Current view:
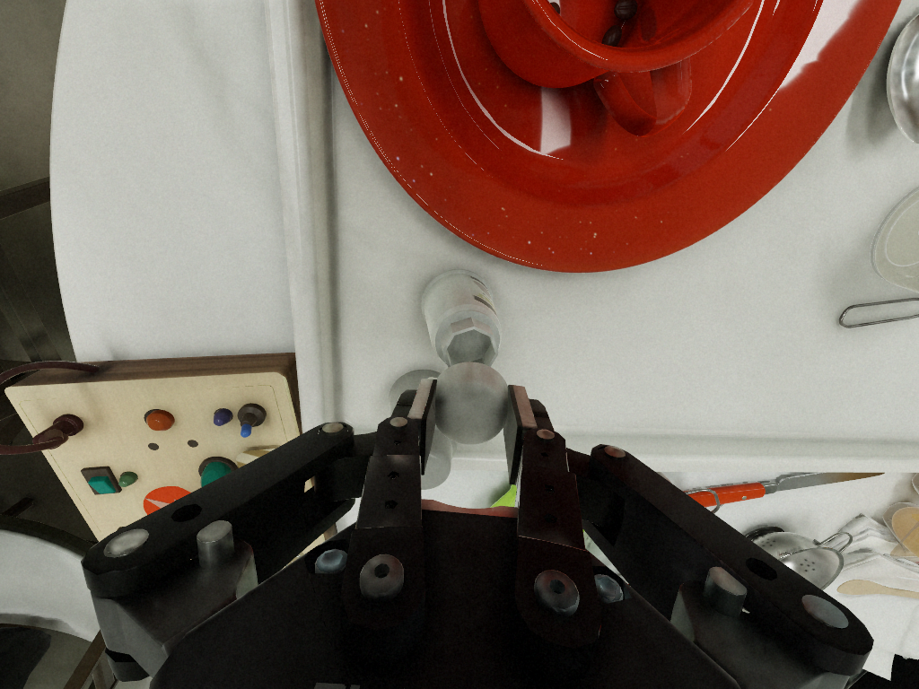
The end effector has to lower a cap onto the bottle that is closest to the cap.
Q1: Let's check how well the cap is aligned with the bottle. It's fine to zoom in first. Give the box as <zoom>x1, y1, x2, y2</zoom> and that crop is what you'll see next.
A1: <zoom>410, 300, 580, 470</zoom>
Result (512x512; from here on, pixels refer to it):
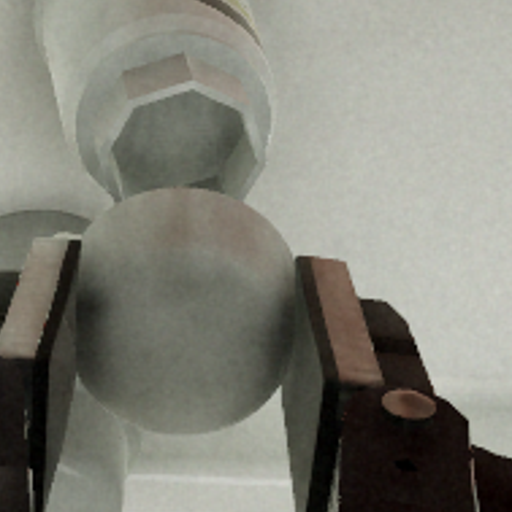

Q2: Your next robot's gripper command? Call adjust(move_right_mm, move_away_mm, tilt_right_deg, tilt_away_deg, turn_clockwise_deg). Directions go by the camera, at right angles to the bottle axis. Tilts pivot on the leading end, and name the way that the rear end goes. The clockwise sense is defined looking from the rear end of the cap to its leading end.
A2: adjust(4.7, -7.7, 8, 4, 0)

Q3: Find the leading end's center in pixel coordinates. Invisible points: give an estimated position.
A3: (182, 290)

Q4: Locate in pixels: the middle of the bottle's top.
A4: (182, 158)

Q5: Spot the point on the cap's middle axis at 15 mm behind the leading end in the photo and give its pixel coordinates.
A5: (179, 353)

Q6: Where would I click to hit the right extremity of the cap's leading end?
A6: (297, 271)

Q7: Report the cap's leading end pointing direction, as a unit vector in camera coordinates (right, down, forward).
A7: [0.05, -0.41, 0.91]

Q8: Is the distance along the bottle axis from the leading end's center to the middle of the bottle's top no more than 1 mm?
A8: No

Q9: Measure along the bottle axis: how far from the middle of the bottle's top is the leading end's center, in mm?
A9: 23.3 mm

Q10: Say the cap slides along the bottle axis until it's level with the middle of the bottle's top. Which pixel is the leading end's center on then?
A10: (164, 208)

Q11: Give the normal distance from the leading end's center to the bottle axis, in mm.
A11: 9.0 mm
